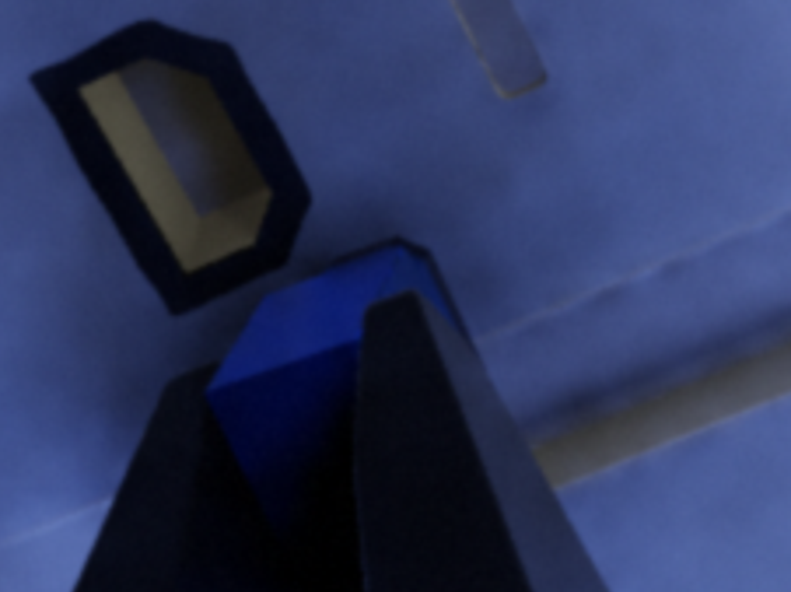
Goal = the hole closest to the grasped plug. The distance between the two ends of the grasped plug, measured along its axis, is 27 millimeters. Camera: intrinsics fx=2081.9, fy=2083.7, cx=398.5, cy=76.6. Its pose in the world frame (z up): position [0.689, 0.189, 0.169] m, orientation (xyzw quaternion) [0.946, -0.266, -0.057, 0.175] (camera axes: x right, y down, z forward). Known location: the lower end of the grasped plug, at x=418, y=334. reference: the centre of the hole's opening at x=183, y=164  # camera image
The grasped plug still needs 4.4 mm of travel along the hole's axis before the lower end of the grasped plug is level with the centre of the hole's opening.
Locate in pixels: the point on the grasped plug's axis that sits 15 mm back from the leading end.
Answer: x=379, y=419
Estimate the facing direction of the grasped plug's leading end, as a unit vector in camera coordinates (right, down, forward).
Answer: [0.20, -0.31, 0.93]
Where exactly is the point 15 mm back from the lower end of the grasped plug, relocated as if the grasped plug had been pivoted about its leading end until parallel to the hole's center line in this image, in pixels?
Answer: x=417, y=431
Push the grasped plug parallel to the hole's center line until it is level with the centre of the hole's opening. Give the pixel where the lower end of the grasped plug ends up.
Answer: x=418, y=308
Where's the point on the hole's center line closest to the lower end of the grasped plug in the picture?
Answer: x=176, y=187
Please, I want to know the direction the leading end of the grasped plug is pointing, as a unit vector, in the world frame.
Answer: [0.13, -0.14, -0.98]
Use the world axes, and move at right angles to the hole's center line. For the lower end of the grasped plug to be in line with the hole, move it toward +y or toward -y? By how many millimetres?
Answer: +y, 21 mm
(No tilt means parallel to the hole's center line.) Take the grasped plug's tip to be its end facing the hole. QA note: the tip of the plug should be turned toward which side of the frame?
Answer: Left
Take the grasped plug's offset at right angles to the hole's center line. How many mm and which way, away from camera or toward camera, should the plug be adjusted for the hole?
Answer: 10 mm toward the camera.
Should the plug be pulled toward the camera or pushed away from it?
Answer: pulled
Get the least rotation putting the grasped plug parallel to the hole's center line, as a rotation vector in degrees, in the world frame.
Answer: [8, 8, 0]
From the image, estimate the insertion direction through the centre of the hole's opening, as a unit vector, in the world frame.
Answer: [0.00, 0.00, -1.00]
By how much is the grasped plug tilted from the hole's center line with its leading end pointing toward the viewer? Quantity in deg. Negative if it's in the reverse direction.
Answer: -1
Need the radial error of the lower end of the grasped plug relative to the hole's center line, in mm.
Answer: 23 mm
